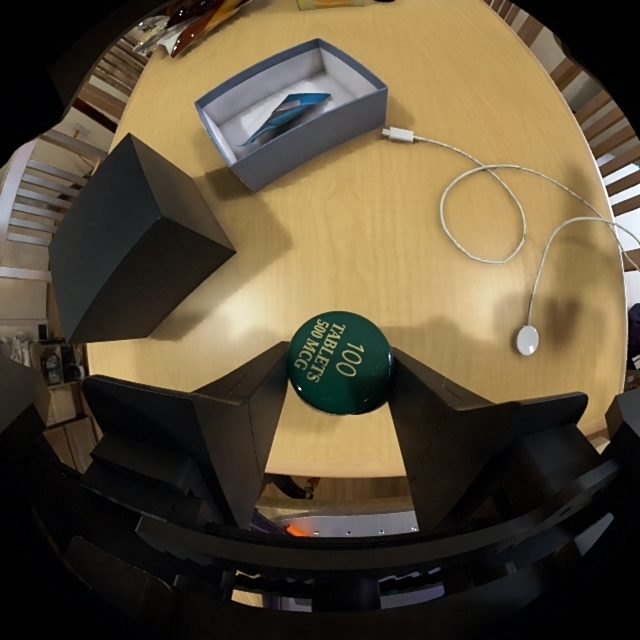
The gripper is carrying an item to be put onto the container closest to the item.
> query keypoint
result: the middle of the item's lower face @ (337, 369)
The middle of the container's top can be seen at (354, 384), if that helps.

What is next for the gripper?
Swing the item's tail end 10° to the left and 24° toward the bottom of the picture, pivoting on its leading end. Move the item 7.1 mm to the right and 9.1 mm toward the bottom of the picture. Then push it straight on.
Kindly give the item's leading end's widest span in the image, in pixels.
92
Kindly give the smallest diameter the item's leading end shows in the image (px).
89
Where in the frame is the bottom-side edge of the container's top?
(353, 415)
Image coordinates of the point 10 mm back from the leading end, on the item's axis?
(339, 364)
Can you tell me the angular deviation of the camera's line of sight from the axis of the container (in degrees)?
14
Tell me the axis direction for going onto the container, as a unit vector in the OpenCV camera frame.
[0.16, -0.01, 0.99]
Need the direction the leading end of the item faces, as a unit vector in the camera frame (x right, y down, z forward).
[-0.02, 0.41, 0.91]
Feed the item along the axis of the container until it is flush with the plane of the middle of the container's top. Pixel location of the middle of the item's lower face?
(339, 365)
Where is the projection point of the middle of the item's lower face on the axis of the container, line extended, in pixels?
(353, 391)
